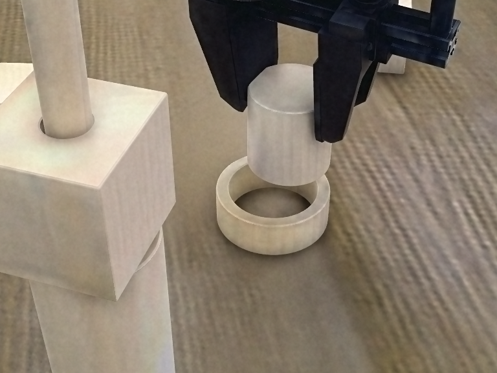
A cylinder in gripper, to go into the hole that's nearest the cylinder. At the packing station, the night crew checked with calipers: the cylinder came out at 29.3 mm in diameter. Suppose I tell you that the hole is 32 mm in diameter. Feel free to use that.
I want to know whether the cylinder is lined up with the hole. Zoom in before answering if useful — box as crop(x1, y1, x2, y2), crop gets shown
crop(170, 50, 370, 250)
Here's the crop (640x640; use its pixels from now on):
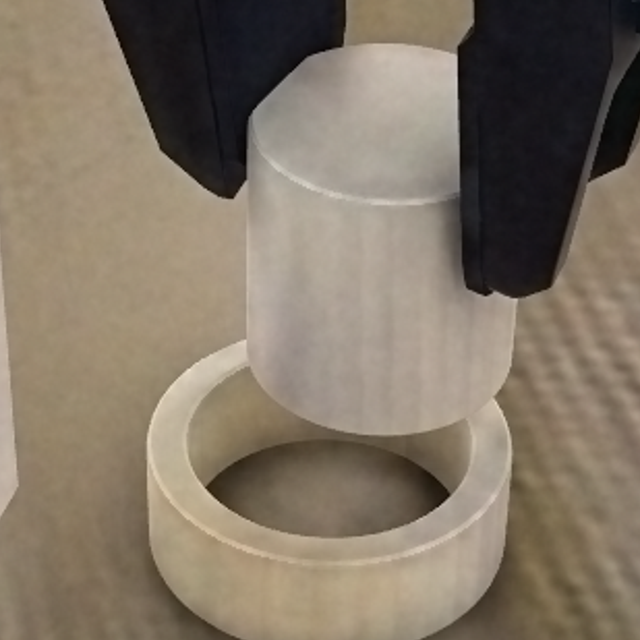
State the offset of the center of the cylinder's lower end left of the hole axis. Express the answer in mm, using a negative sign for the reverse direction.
-5
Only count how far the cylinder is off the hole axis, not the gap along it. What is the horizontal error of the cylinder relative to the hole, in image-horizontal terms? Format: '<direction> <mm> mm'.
right 5 mm
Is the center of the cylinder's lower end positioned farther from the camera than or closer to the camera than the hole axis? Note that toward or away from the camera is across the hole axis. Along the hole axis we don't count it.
Closer
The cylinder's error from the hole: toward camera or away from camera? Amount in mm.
Toward camera, 1 mm.
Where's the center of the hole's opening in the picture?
(329, 437)
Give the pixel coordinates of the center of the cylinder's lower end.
(378, 350)
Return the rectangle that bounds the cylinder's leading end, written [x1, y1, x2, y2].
[247, 269, 511, 436]
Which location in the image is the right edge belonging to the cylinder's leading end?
(511, 355)
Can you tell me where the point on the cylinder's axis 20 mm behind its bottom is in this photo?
(386, 203)
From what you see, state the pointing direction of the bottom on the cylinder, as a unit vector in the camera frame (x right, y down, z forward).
[-0.01, 0.75, 0.66]
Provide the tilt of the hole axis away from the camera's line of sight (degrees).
49
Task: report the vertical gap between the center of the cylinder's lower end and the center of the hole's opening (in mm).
14
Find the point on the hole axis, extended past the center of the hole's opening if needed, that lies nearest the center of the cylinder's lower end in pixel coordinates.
(332, 342)
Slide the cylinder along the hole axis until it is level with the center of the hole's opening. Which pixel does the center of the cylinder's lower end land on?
(374, 444)
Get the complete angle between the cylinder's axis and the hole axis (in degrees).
1
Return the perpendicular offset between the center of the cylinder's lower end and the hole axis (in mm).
5
